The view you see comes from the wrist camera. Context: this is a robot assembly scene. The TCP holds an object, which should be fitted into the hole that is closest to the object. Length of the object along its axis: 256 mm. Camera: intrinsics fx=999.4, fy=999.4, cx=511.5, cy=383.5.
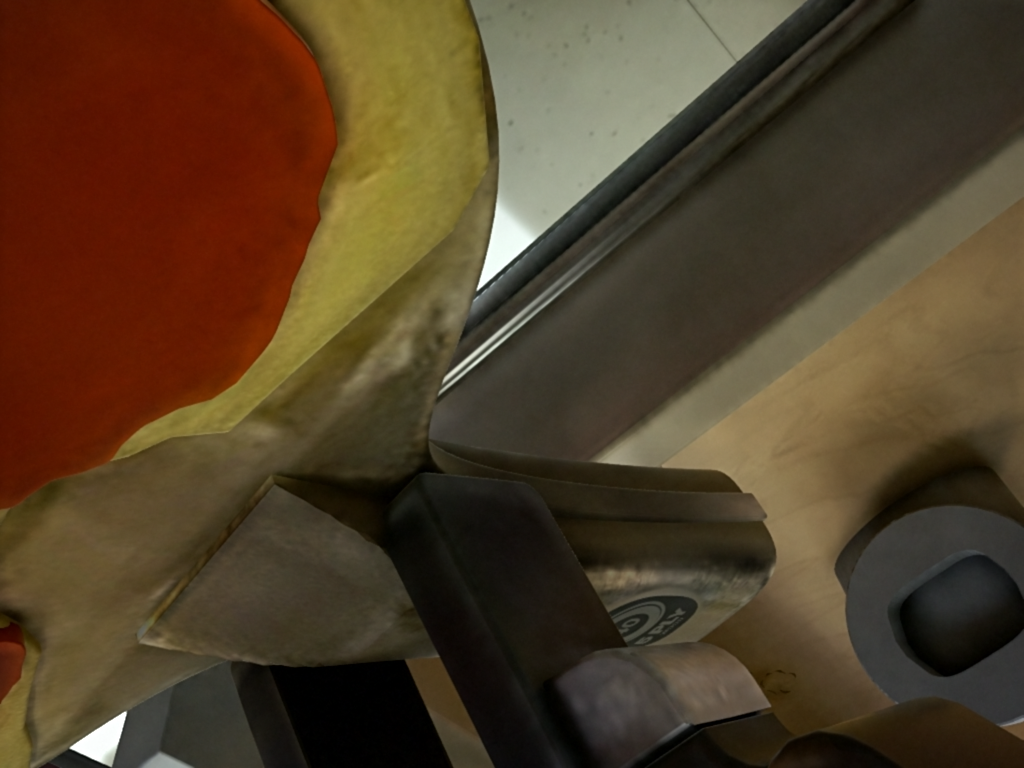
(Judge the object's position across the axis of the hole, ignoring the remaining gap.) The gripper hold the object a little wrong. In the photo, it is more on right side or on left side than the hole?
Left side
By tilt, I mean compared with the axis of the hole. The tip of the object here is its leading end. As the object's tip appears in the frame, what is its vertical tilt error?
Tip tilted up
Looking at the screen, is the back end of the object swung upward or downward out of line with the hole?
downward
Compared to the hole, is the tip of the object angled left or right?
Right.
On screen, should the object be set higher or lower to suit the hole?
lower
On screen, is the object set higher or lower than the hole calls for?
higher
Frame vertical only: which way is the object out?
Toward the top
